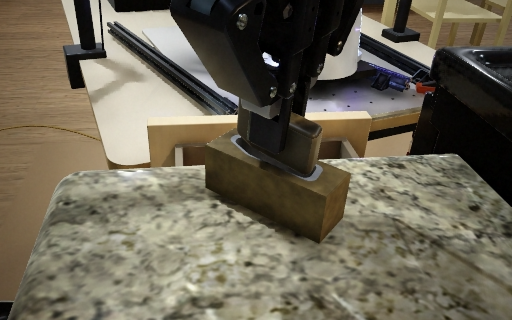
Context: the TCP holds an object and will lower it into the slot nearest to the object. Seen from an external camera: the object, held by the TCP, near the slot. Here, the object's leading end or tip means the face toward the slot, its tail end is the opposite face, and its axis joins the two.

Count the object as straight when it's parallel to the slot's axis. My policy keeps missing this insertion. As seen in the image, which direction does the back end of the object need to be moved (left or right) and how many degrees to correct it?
Left, 3 degrees
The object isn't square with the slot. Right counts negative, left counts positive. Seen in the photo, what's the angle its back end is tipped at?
-3°
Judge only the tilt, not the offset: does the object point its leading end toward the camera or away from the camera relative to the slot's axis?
Away
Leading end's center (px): (272,151)
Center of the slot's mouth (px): (272,156)
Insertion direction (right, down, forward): [-0.05, 0.84, 0.53]
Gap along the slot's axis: 0.0030 m
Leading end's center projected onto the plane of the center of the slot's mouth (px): (272,156)
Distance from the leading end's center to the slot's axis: 0.0004 m
